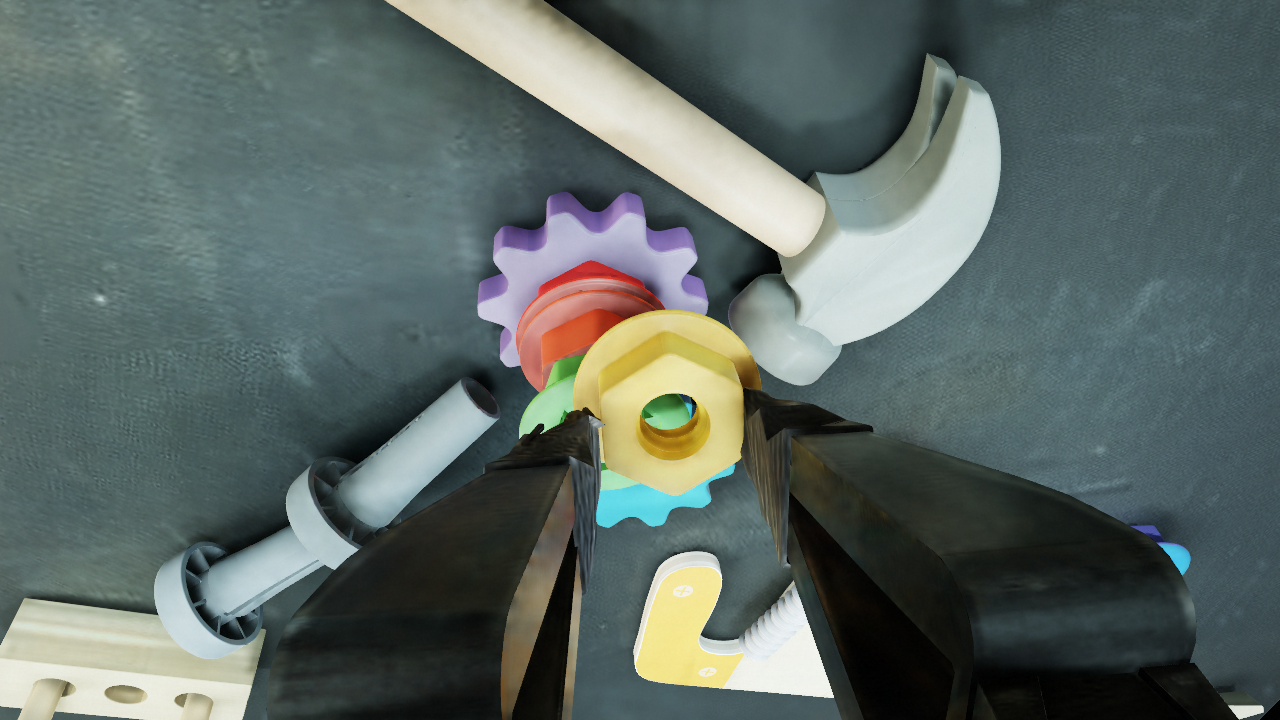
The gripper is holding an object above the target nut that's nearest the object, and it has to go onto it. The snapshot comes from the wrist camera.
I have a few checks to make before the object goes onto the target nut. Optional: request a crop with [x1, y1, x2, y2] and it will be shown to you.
[500, 140, 970, 610]
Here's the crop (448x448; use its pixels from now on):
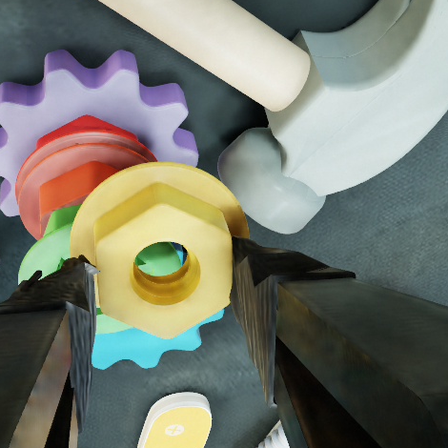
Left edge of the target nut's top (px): (18, 293)
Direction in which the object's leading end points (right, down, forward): [-0.05, -0.38, 0.92]
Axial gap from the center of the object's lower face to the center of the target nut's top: 6.6 mm

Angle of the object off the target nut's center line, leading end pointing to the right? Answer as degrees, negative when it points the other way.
1
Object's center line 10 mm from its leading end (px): (163, 268)

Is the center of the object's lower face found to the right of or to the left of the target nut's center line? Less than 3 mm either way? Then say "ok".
Right
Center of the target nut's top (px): (101, 282)
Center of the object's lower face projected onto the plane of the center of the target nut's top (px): (155, 221)
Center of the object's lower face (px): (159, 244)

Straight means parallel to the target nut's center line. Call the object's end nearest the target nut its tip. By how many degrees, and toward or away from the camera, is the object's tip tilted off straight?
19 degrees, away from the camera.

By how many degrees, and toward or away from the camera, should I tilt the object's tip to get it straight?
19 degrees, toward the camera.

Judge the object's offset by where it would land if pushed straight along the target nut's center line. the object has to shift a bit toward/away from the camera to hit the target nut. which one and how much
away, 15.4 mm

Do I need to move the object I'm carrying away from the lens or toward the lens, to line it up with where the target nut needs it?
I need to move it away from the lens.
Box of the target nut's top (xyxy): [18, 222, 182, 336]
